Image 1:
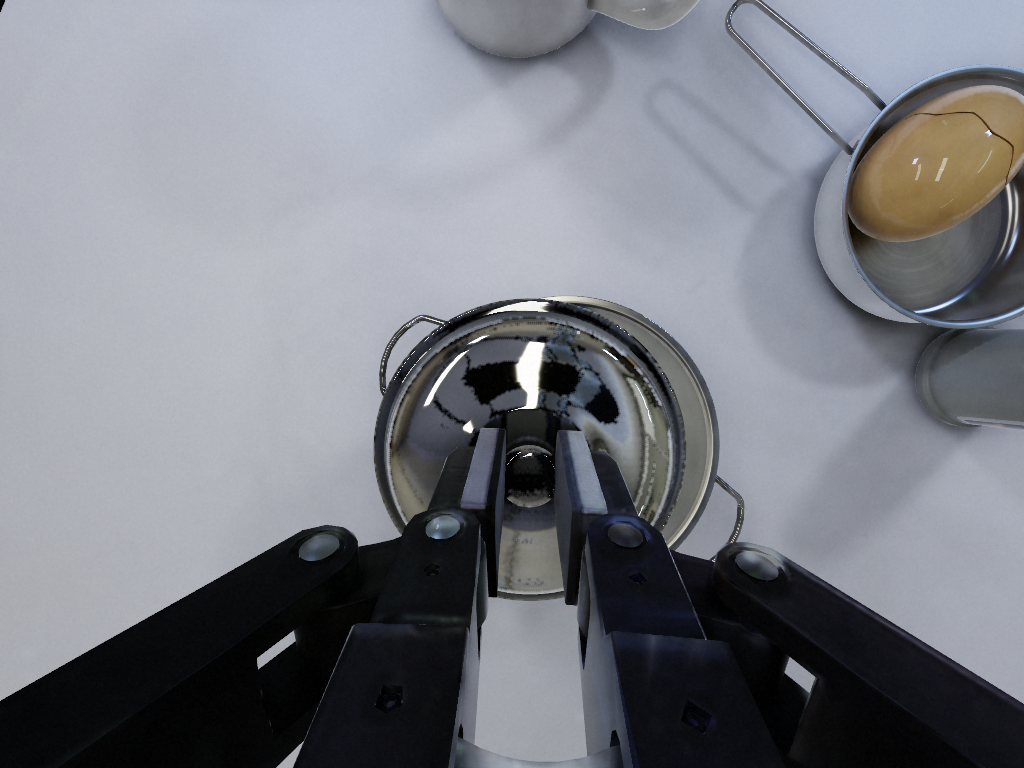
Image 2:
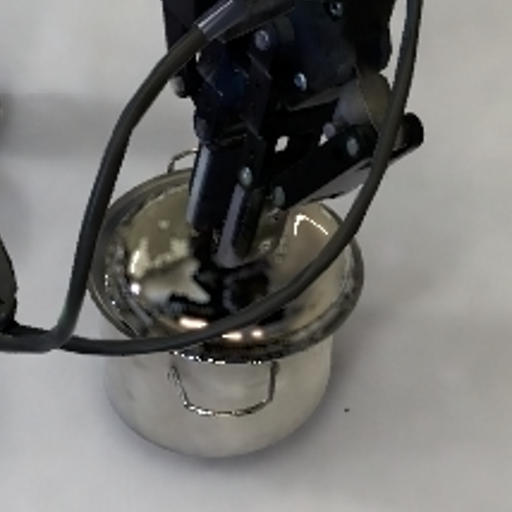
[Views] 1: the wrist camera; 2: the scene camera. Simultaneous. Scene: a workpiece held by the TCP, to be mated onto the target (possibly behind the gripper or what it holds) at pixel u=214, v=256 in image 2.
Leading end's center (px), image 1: (528, 457)
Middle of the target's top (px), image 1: (565, 449)
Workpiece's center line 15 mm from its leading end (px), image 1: (529, 474)
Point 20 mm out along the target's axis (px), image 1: (573, 466)
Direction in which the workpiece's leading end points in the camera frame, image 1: [0.03, -0.14, 0.99]
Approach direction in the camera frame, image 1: [0.03, -0.08, 1.00]
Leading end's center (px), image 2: (235, 266)
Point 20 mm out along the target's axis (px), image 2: (213, 219)
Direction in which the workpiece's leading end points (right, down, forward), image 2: [-0.13, 0.76, 0.64]
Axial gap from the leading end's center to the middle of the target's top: 4.7 mm
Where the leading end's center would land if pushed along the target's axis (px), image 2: (235, 274)
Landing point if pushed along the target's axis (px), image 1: (528, 453)

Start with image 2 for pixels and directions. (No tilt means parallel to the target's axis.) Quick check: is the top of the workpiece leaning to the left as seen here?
No.

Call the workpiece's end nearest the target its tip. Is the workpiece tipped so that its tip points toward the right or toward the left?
Its tip points toward the left.

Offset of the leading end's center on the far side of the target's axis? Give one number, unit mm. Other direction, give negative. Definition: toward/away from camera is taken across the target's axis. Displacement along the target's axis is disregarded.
-9.3

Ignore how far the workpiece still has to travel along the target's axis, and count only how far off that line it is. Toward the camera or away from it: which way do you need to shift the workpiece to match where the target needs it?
Away

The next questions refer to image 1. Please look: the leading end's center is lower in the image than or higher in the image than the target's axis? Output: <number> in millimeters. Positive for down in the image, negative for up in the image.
1.3
